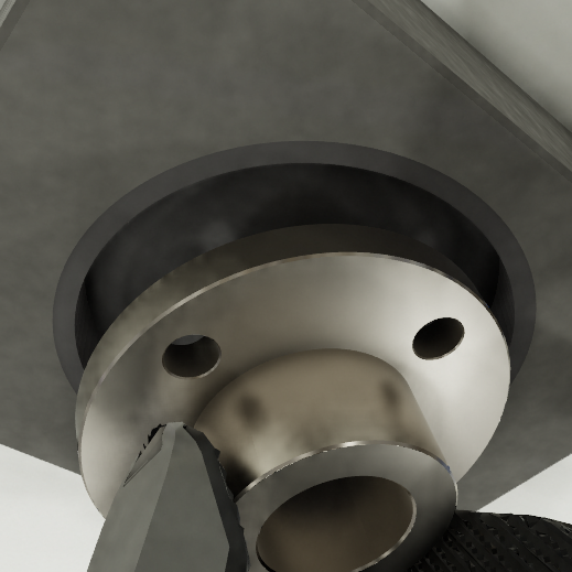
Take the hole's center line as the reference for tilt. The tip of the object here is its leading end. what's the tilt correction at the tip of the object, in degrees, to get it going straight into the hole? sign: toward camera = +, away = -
+4°
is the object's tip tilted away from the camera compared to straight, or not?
yes
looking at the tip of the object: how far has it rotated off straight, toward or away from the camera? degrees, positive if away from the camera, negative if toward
+4°
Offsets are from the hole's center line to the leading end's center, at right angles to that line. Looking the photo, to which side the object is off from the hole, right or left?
Left
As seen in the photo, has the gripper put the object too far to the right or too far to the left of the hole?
It has put it too far to the left.
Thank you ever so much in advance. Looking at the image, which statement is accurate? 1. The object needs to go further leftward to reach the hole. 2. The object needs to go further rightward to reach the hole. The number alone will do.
2
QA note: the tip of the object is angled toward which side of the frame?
Left
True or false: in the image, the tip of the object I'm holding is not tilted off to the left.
False
